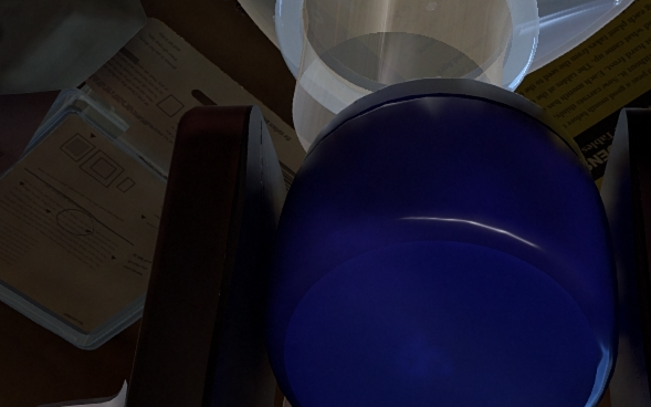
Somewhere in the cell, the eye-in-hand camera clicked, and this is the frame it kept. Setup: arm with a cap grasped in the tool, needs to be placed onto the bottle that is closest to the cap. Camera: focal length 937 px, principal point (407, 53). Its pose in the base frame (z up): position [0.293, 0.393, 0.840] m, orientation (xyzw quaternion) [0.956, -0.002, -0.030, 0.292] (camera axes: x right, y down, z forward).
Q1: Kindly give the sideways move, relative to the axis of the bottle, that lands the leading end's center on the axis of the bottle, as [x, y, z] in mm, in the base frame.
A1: [-5.5, 2.6, 0.0]
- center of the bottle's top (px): (396, 120)
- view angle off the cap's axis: 36°
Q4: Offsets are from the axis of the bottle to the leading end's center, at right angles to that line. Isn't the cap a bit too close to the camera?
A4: No
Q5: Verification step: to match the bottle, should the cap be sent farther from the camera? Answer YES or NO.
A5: NO
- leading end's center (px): (444, 202)
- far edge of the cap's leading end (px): (434, 315)
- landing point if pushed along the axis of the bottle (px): (446, 139)
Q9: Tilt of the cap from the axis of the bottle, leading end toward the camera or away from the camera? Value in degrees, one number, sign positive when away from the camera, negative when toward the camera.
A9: 7
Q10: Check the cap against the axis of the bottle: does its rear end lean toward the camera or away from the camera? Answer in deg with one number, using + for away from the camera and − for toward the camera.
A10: -7
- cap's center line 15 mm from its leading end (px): (441, 304)
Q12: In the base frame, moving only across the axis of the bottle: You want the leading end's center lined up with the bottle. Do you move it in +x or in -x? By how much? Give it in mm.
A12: 5.5 mm -x
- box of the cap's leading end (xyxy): [297, 72, 594, 315]
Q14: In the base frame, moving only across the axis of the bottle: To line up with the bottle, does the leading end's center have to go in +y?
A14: yes
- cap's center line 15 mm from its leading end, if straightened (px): (440, 319)
